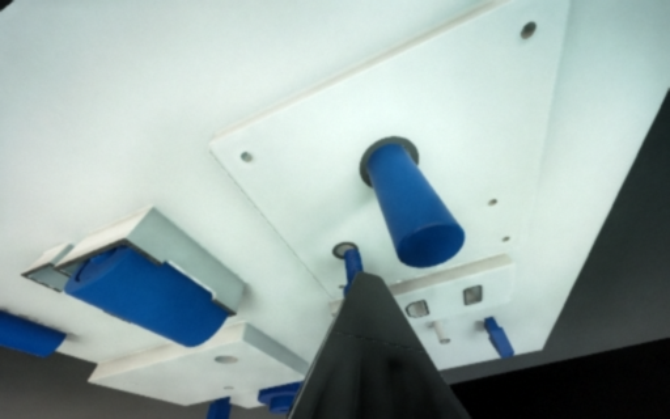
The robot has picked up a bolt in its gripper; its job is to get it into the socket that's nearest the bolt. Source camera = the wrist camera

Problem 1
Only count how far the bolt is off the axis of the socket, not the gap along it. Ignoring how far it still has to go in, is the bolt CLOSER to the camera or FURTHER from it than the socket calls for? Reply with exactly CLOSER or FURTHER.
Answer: FURTHER

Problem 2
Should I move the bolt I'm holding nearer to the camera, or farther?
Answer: I should move it nearer.

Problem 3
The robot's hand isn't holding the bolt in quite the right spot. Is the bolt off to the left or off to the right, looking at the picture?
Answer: It's off to the right.

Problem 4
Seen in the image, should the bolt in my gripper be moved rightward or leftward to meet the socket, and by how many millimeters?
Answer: Leftward, 3.0 mm

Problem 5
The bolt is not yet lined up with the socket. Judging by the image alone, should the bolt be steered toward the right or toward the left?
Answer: Toward the left
